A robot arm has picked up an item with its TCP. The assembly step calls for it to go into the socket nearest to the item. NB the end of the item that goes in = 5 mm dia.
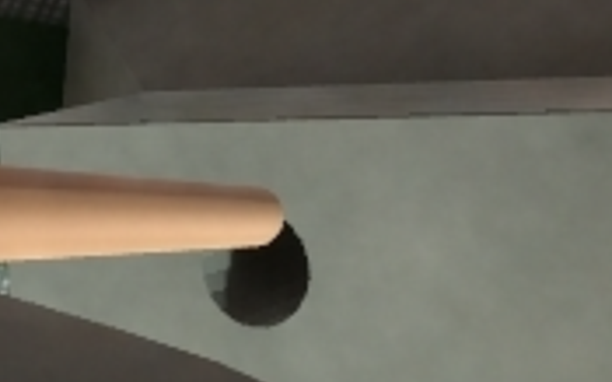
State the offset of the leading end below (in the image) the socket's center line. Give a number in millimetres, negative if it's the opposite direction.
-3.6
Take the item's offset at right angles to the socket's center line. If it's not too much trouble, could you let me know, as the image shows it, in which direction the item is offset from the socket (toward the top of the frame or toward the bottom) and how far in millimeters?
Toward the top of the frame, 3.6 mm
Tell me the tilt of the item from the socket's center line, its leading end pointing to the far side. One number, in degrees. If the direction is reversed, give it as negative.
10
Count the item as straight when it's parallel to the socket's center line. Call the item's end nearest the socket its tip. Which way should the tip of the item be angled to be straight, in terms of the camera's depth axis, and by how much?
Toward the camera, 10°
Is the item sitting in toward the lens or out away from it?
in
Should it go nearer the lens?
No
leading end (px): (260, 216)
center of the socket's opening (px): (255, 268)
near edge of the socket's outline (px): (306, 250)
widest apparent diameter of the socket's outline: 121 px
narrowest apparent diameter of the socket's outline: 105 px
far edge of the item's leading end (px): (233, 225)
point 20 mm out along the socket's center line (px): (127, 314)
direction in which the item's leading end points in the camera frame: [0.44, 0.02, 0.90]
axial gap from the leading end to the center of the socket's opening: 10.7 mm
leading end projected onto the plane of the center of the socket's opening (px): (324, 195)
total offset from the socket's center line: 8.7 mm
